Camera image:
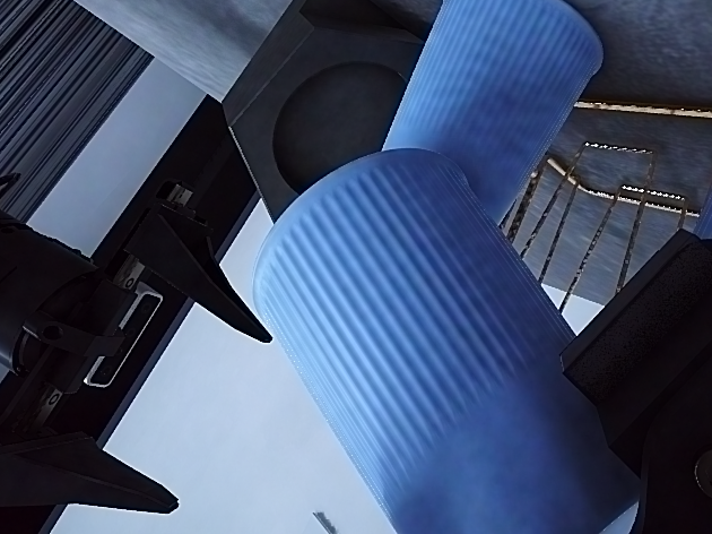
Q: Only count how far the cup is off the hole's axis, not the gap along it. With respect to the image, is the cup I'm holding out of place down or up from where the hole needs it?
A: up

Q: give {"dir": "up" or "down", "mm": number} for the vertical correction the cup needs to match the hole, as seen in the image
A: {"dir": "down", "mm": 11}

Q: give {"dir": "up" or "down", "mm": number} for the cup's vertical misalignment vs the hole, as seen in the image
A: {"dir": "up", "mm": 11}

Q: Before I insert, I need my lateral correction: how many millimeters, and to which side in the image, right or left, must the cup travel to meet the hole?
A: 27 mm, right

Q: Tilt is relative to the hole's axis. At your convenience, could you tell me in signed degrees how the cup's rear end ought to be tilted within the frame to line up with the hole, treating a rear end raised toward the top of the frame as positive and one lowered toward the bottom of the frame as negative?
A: +11.1°

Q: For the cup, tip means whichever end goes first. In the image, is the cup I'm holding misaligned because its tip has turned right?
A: No

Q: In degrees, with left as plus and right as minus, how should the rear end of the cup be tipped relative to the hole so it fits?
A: +8.1°
